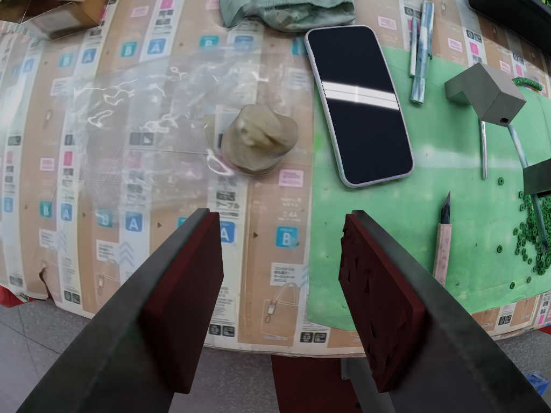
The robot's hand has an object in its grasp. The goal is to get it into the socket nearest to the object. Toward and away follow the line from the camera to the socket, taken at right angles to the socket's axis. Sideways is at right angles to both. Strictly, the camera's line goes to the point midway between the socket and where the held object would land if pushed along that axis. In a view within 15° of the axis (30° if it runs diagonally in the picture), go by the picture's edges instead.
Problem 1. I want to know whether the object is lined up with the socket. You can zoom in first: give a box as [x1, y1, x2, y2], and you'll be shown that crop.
[451, 60, 551, 160]
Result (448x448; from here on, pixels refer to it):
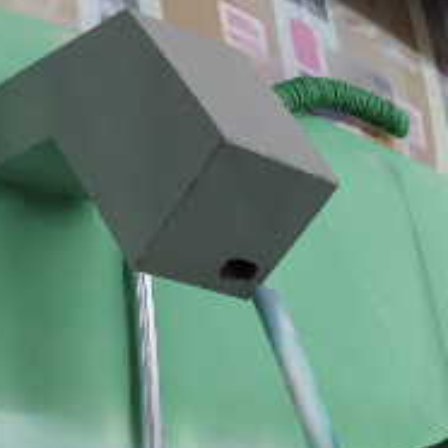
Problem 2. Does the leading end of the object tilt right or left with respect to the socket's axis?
Right
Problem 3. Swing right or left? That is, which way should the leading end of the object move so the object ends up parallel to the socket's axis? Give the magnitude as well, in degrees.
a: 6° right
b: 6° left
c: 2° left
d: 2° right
b
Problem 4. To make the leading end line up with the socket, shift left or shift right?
Left
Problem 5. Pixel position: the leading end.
[263, 292]
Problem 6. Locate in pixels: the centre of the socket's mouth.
[238, 271]
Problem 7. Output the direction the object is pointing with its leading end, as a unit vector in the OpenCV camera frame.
[0.14, -0.90, 0.41]
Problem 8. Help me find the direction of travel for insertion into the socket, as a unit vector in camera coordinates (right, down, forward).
[0.01, -0.89, 0.46]
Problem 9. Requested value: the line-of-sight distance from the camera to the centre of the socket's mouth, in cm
29.8 cm
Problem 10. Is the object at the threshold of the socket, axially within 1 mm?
No
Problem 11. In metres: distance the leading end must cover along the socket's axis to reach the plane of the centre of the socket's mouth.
0.0062 m
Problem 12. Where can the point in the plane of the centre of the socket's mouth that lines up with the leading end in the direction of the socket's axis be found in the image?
[251, 271]
